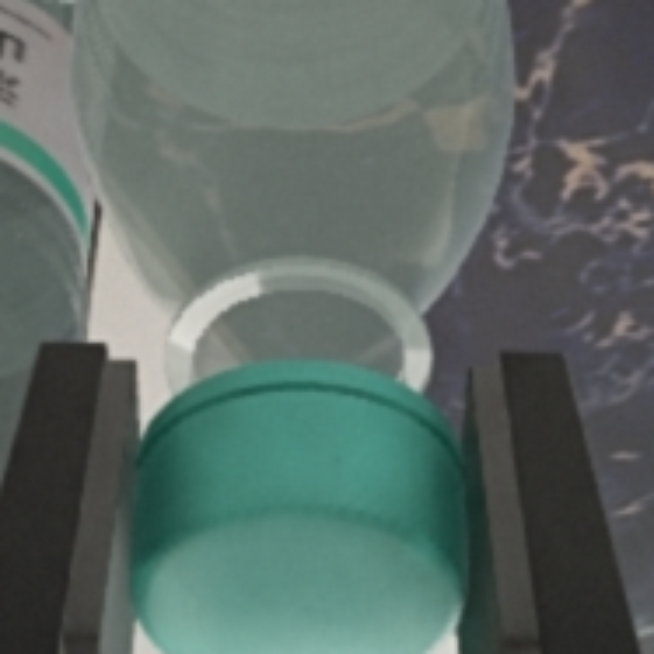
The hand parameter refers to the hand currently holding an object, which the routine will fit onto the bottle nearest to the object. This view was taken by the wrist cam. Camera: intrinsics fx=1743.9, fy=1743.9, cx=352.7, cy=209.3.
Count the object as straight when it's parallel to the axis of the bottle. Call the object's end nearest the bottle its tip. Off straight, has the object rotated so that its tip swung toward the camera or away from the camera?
Toward the camera
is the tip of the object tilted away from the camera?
no
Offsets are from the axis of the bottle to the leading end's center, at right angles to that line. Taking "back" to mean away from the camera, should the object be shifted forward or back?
back
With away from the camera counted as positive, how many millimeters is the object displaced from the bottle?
-13.7 mm
